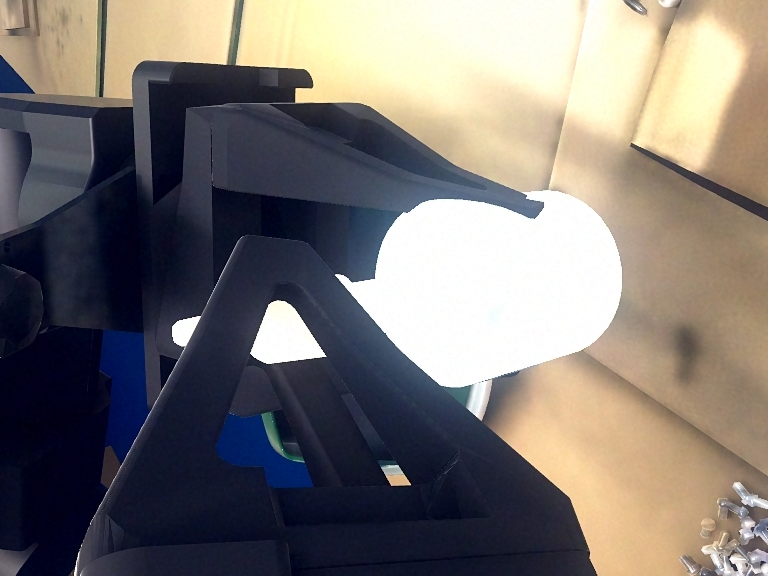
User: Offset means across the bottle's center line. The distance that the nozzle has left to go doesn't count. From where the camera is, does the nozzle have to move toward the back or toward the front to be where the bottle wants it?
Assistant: back

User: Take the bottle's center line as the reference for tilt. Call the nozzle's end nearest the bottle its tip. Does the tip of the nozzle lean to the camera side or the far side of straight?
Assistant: It leans to the camera side, by 4.4°.

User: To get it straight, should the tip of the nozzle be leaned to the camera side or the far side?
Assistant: Lean it 4.4° to the far side.

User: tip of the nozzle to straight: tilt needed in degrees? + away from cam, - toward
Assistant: +4.4°

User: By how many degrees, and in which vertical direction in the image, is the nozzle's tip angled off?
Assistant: 3.6° down

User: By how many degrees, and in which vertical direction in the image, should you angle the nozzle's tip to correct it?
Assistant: 3.6° up

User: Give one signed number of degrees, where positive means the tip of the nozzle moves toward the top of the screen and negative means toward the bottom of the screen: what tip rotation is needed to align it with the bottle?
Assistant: 3.6
